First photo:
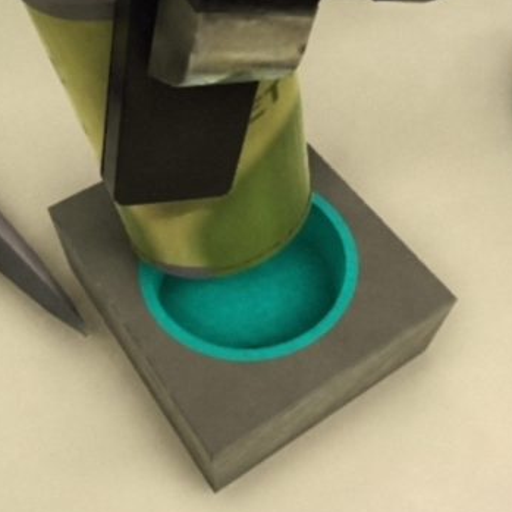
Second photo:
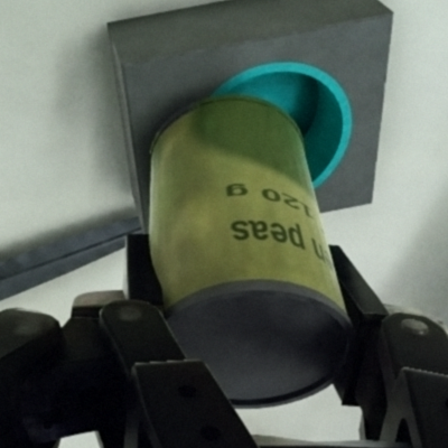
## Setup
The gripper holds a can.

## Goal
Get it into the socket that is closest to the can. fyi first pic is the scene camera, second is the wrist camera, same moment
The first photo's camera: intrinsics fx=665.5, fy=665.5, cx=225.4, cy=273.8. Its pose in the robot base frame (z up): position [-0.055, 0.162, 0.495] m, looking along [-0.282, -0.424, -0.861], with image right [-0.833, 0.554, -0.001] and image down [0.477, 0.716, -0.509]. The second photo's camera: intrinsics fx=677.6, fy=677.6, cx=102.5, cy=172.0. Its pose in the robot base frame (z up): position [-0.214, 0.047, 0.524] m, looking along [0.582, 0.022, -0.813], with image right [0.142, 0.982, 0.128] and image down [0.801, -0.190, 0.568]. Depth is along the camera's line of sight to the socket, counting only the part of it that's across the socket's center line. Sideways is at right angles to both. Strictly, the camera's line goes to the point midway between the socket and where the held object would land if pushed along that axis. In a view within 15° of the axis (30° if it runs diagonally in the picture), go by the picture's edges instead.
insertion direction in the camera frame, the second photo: [-0.13, -0.57, 0.81]

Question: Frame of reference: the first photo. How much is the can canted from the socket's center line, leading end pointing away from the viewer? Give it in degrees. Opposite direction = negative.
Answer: -5.7

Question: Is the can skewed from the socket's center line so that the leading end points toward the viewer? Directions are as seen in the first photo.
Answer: yes
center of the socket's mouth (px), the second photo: (268, 142)
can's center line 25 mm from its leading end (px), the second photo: (235, 224)
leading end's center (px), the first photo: (217, 201)

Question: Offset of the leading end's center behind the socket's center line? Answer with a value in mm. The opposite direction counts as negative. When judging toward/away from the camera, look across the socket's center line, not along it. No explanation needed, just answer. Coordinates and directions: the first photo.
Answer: +12
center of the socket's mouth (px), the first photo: (248, 259)
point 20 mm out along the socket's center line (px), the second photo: (294, 183)

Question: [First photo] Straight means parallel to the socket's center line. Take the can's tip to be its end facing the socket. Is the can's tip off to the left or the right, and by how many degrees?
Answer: The right, 10.5°

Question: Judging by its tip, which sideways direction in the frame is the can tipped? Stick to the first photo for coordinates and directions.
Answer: Right
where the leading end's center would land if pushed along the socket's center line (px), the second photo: (220, 148)
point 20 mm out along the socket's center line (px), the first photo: (251, 206)
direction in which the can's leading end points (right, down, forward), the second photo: [0.04, -0.67, 0.74]
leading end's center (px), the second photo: (225, 159)
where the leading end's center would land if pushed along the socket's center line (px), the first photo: (217, 215)
